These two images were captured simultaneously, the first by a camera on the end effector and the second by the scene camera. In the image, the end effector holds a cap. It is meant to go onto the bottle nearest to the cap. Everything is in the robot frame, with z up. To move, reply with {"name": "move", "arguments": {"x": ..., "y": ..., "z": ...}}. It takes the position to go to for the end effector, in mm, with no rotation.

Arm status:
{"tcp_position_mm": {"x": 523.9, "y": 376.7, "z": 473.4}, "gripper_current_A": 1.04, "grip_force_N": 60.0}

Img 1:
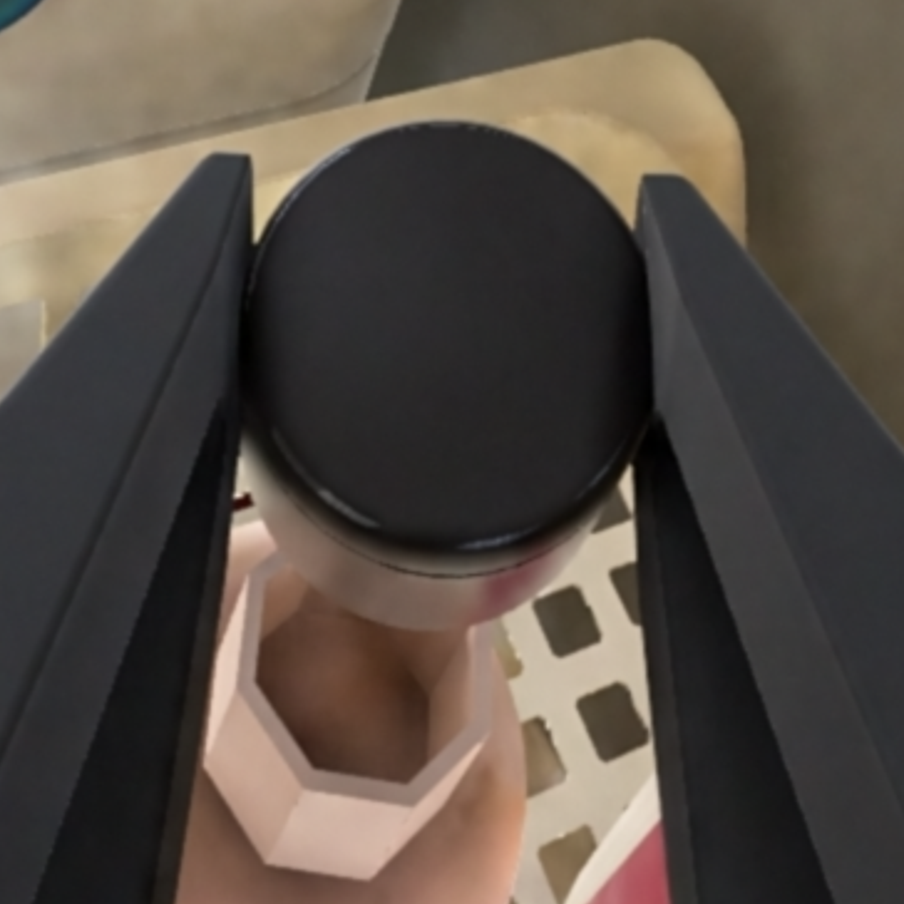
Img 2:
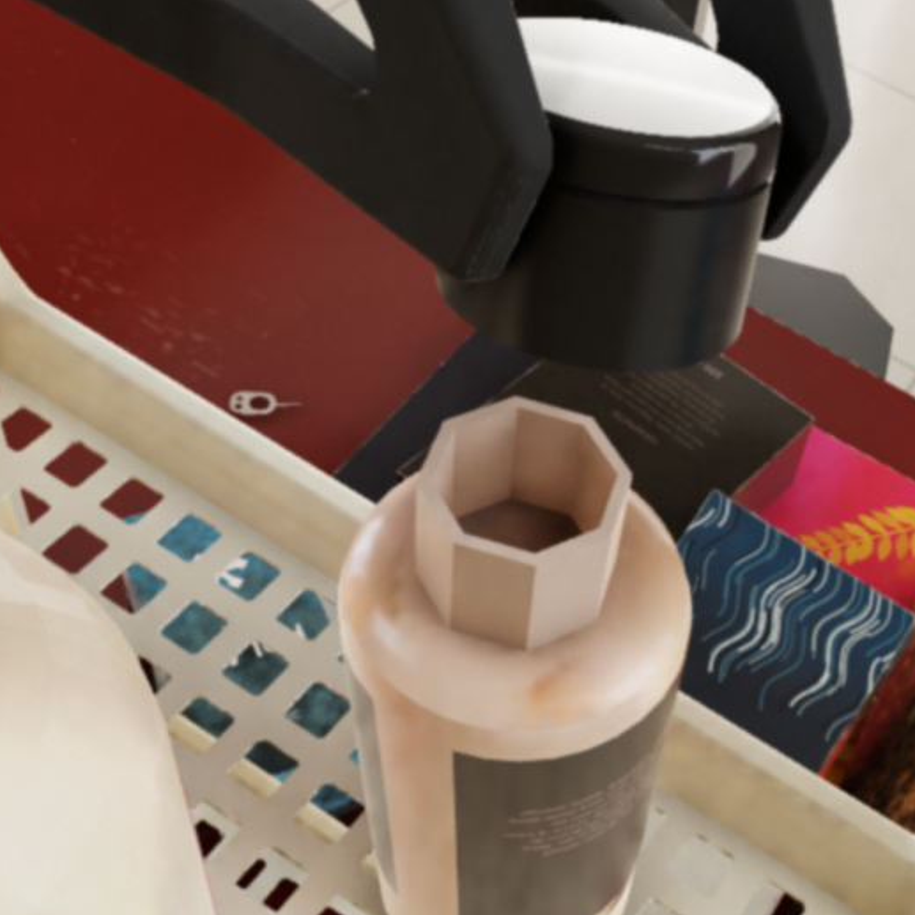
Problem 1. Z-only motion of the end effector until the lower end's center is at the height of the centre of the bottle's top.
{"name": "move", "arguments": {"x": 523.9, "y": 376.7, "z": 444.7}}
